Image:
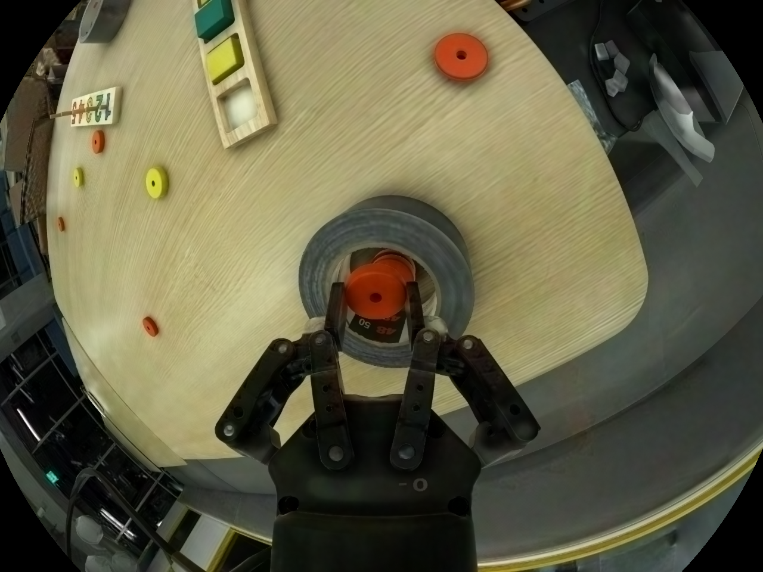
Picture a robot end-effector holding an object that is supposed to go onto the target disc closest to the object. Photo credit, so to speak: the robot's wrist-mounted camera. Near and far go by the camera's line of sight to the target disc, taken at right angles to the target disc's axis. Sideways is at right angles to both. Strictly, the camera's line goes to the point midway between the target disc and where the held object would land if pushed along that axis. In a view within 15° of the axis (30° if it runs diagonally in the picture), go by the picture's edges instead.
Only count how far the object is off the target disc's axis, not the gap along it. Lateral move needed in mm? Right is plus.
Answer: 6.7 mm
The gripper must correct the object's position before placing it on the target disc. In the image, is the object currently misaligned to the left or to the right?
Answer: To the left
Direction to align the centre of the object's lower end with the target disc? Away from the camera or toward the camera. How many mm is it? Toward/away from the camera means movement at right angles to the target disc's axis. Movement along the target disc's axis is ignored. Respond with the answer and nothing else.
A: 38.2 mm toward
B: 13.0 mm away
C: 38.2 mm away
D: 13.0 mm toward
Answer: B
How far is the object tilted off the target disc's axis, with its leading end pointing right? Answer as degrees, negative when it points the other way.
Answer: -16
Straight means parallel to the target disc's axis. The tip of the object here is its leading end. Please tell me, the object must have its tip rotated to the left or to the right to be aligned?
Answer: To the right.
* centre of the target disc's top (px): (390, 280)
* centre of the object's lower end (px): (375, 287)
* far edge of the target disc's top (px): (380, 298)
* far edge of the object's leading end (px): (365, 308)
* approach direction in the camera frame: [0.22, -0.45, 0.87]
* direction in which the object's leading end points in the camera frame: [-0.01, -0.60, 0.80]
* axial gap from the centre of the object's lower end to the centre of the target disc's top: 40.1 mm
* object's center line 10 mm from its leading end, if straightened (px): (371, 295)
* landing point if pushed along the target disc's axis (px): (388, 263)
